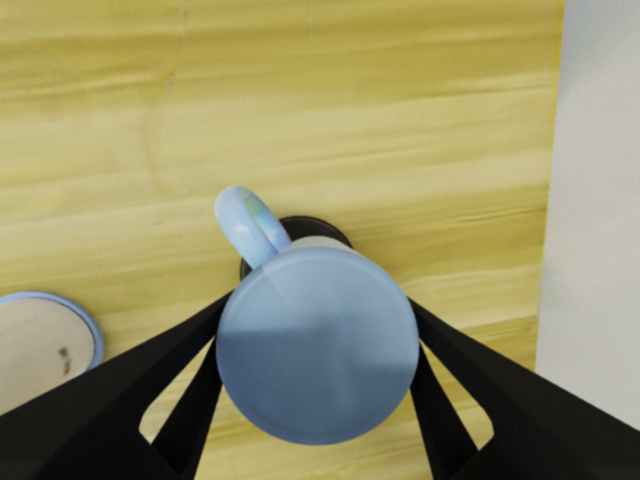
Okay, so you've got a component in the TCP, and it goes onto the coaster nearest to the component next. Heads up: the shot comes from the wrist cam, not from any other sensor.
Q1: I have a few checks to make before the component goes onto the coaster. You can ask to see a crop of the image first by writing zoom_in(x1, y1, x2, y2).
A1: zoom_in(180, 120, 530, 470)
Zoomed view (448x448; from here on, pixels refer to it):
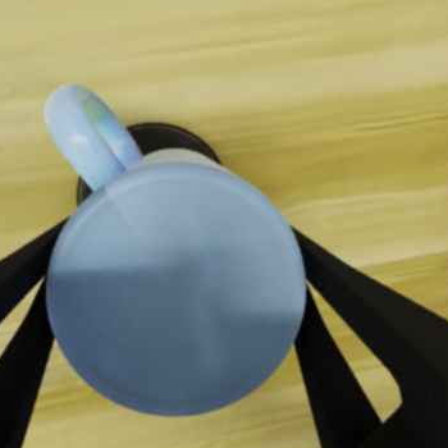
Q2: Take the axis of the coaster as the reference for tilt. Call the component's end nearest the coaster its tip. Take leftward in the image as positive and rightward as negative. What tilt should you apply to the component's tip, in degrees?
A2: 3°
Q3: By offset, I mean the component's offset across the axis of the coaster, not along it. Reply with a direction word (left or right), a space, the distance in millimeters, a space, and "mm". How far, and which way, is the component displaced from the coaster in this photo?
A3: right 12.9 mm
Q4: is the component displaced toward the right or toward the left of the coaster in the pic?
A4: toward the right
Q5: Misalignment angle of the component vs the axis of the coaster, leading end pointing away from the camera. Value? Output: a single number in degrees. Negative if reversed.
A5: 7
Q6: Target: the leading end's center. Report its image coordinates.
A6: (174, 211)
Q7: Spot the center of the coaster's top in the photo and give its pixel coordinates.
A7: (154, 198)
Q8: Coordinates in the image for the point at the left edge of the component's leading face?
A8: (111, 218)
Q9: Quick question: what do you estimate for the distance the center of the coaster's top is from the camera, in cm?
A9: 20.0 cm
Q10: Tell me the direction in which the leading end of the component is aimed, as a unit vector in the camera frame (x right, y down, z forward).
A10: [-0.03, -0.06, 1.00]
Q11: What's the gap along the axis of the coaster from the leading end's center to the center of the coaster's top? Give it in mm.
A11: Can't tell exactly at this size: about 9 to 30 mm. A closer look would settle it.
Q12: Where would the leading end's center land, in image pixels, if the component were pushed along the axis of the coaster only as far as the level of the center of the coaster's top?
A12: (172, 197)
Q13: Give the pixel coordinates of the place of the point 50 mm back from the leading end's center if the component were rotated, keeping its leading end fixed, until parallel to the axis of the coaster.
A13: (183, 255)
